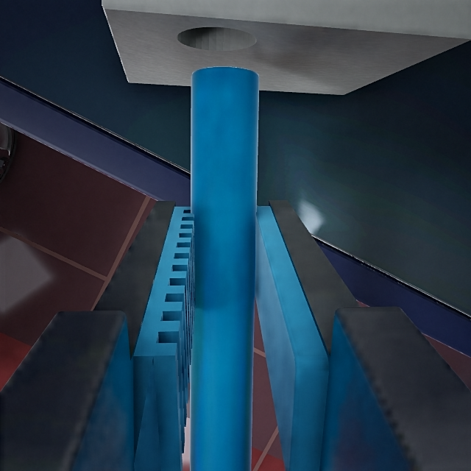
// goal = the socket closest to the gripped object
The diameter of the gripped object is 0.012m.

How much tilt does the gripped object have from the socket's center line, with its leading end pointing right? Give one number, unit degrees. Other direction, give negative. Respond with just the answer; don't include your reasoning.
-1
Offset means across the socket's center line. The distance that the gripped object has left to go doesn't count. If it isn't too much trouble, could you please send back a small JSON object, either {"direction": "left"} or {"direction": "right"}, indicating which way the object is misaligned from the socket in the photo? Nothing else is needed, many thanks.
{"direction": "right"}
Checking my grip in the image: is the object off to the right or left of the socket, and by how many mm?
Right, 2 mm
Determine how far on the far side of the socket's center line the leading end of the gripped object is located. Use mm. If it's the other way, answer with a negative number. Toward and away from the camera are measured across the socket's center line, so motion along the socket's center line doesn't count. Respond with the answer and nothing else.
-3
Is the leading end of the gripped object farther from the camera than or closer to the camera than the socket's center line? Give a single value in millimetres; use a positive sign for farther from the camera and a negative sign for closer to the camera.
-3
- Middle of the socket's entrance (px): (216, 39)
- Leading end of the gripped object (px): (225, 74)
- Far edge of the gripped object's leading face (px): (224, 81)
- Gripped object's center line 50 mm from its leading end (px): (222, 346)
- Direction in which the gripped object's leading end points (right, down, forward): [0.02, -0.99, -0.12]
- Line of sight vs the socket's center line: 74°
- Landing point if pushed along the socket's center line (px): (226, 35)
